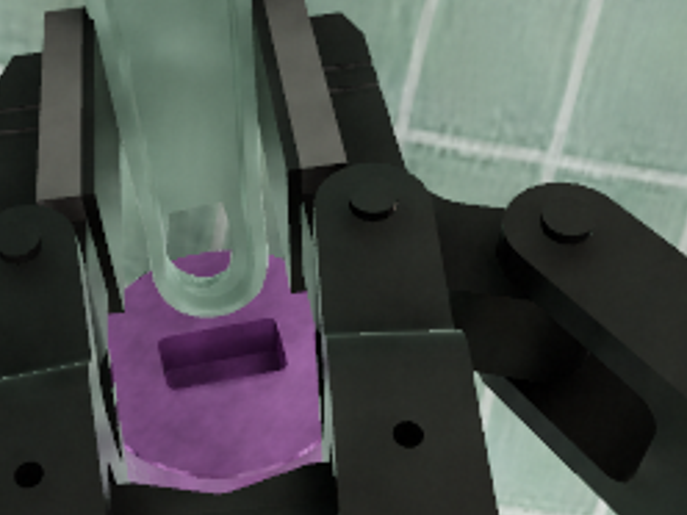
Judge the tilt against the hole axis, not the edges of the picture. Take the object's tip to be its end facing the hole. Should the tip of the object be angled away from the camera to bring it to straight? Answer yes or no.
no

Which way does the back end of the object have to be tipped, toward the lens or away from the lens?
Away from the lens

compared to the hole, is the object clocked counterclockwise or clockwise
clockwise
